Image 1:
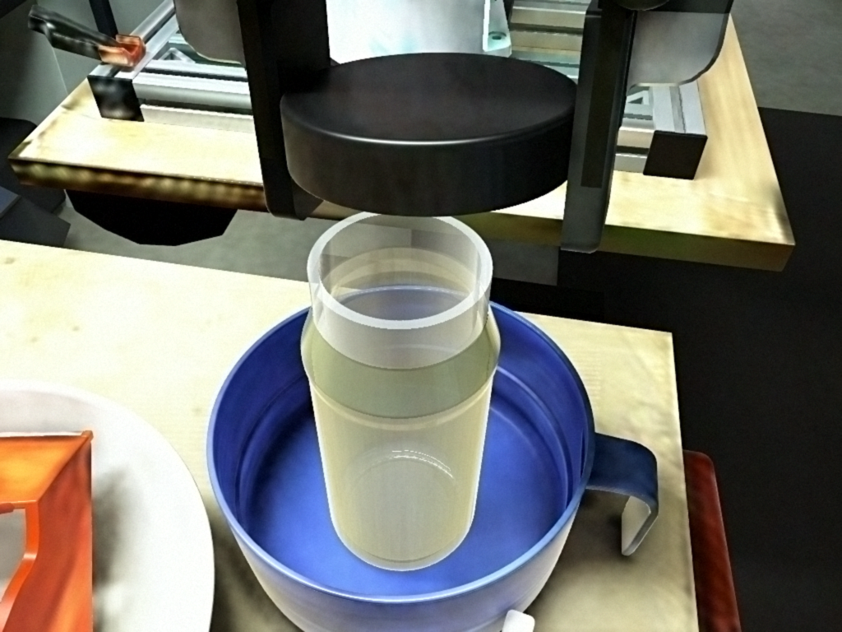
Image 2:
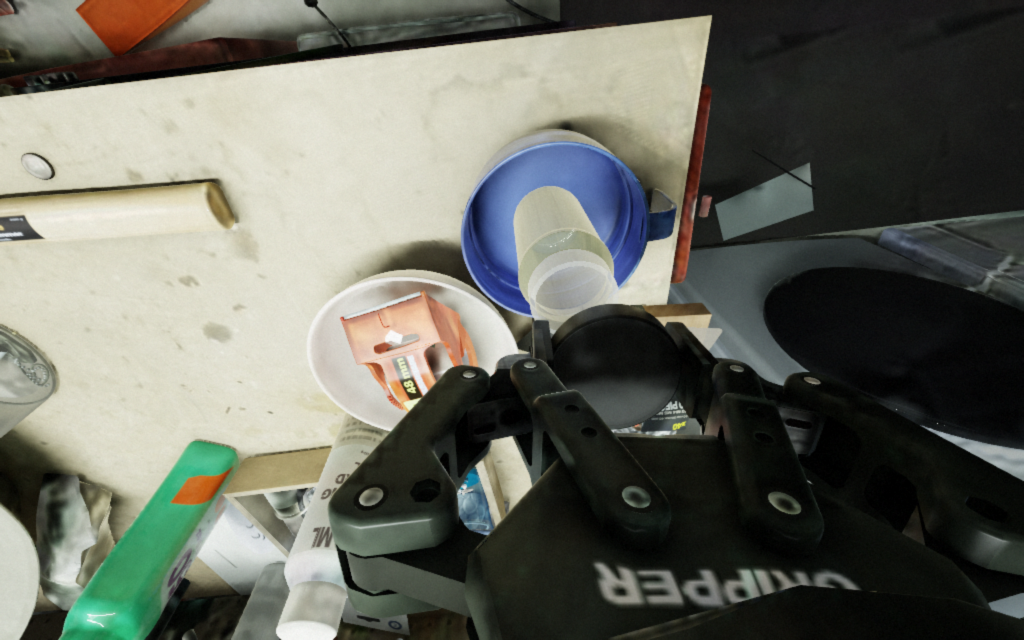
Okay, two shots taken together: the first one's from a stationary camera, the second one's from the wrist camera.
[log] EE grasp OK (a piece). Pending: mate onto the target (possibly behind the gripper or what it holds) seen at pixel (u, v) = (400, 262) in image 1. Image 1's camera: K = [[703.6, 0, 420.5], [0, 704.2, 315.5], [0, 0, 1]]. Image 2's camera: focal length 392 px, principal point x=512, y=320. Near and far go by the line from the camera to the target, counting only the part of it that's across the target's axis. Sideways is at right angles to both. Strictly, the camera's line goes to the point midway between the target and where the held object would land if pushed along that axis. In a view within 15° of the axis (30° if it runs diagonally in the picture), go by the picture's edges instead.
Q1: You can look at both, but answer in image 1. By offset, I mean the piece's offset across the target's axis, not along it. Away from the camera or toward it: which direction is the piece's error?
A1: Toward the camera.

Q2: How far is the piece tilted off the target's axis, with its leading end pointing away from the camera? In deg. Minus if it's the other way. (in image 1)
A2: -11.2

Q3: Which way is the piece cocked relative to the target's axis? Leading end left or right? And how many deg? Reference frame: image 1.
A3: right, 2.1 degrees

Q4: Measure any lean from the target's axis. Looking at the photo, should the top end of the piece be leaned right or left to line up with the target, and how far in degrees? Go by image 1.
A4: Right, 2.1°
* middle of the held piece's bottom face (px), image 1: x=431, y=154
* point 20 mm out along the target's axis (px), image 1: x=399, y=185
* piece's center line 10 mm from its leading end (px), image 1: x=431, y=97
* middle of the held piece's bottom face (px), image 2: x=608, y=361
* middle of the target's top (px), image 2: x=574, y=301
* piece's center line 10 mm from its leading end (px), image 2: x=613, y=375
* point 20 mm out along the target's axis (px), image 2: x=582, y=327
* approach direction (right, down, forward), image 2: [-0.04, -0.57, 0.82]
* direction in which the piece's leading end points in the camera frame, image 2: [0.05, -0.41, 0.91]
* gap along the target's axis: 33.2 mm
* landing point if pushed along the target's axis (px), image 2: x=590, y=314
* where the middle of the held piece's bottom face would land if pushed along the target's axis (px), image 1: x=428, y=292
